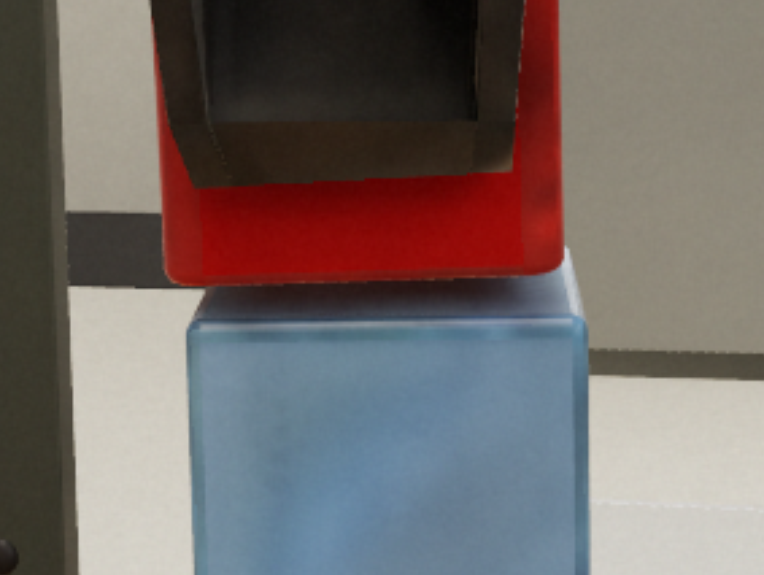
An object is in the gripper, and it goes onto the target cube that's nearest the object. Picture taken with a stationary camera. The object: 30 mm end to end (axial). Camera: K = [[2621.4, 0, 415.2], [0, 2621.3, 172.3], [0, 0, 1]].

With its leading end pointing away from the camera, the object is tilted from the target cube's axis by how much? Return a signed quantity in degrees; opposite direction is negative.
1
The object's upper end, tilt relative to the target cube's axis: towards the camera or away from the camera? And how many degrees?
1° towards
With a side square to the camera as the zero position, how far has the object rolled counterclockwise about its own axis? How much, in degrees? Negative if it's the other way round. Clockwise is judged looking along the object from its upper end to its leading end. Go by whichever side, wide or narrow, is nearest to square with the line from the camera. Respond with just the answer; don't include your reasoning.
-2
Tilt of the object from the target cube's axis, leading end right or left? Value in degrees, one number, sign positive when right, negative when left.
1
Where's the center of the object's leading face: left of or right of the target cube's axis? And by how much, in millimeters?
2 mm left
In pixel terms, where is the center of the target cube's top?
x=391, y=279
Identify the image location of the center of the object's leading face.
x=368, y=240
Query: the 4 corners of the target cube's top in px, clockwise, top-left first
x=219, y=245, x=573, y=240, x=590, y=318, x=181, y=323
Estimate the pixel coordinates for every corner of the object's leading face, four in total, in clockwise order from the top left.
x=197, y=207, x=548, y=196, x=567, y=277, x=160, y=290
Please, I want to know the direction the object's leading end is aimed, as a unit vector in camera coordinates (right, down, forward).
[0.03, 0.98, 0.19]
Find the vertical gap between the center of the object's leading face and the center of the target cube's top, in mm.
3
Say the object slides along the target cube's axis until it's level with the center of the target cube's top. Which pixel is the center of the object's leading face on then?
x=369, y=274
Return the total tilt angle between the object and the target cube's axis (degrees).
2
